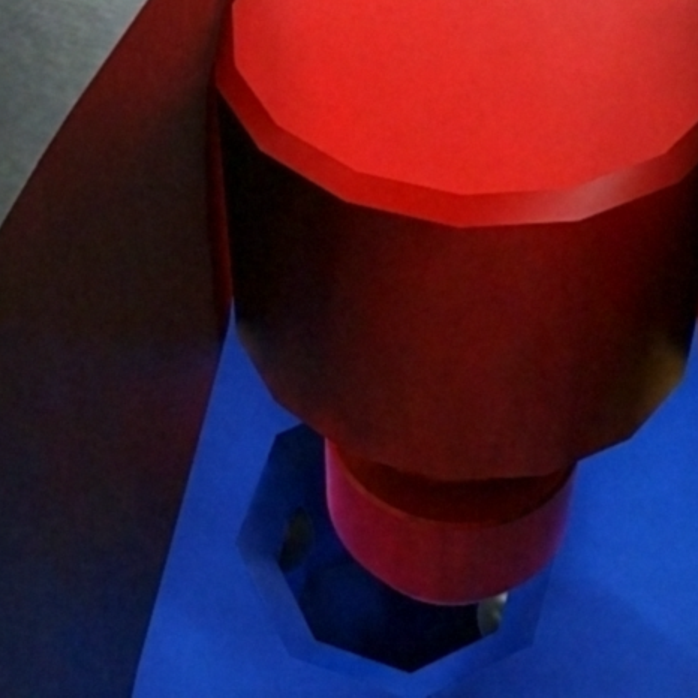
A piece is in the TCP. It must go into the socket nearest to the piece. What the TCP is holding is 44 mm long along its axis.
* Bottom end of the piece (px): [445, 526]
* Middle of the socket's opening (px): [399, 535]
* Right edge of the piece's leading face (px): [546, 538]
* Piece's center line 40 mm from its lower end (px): [473, 81]
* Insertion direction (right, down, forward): [0.07, 0.61, 0.79]
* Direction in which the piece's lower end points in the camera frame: [0.06, 0.74, 0.67]
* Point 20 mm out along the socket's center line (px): [408, 408]
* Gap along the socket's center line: 7.3 mm
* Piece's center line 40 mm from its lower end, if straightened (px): [488, 189]
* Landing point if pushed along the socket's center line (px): [440, 567]
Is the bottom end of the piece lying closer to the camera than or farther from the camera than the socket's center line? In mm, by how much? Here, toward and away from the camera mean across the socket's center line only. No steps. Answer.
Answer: Closer, 2.0 mm
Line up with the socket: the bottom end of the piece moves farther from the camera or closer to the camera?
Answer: Farther
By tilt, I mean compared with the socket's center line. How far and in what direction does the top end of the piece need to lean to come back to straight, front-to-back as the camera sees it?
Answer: 10° toward the camera
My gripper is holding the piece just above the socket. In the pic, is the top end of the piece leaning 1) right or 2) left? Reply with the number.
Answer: 2
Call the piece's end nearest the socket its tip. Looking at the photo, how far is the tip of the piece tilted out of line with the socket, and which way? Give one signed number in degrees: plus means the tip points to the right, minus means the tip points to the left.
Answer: 2°
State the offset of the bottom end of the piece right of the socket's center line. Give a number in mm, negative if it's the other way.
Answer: +3.1
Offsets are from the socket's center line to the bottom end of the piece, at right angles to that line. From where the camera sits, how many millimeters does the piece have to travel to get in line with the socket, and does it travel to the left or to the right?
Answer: 3.1 mm, to the left
